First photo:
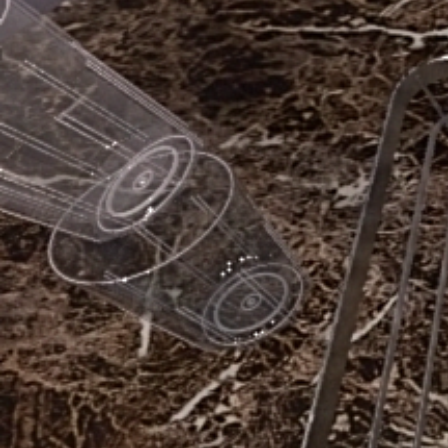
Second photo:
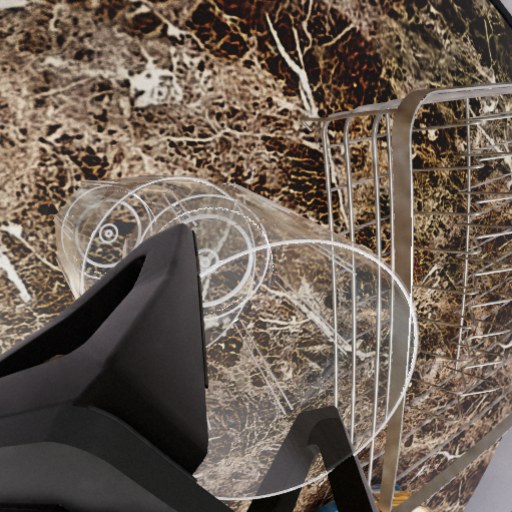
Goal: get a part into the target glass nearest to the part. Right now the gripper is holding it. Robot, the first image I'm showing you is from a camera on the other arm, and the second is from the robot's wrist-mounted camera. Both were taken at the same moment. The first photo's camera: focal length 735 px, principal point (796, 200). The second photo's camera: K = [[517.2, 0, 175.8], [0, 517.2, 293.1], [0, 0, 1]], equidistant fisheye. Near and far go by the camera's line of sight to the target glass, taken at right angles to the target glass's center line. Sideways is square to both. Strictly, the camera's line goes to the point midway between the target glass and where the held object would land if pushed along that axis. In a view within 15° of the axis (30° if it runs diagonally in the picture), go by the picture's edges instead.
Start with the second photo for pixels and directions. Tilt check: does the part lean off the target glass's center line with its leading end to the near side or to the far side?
far side
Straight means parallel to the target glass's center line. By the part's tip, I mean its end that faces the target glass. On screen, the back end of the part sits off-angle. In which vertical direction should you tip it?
Up
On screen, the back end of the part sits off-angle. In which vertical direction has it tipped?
Down
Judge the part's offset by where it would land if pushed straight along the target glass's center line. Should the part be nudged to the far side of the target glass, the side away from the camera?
No
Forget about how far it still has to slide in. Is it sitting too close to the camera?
No
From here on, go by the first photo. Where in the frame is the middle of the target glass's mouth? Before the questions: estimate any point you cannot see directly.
(143, 213)
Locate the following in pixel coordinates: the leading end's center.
(146, 182)
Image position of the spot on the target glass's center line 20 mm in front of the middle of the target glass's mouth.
(113, 187)
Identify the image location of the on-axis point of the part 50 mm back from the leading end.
(30, 123)
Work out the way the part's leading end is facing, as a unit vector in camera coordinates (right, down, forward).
[0.31, 0.50, 0.81]
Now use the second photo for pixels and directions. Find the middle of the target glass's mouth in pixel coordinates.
(175, 274)
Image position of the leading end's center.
(204, 260)
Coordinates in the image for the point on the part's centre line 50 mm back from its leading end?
(239, 319)
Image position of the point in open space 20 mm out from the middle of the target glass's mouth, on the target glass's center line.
(197, 288)
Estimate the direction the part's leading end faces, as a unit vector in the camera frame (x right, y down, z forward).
[-0.18, -0.43, 0.88]
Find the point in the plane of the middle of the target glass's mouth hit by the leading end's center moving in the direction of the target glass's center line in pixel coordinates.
(188, 252)
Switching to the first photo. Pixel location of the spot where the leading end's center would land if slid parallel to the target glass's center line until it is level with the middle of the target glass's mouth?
(165, 199)
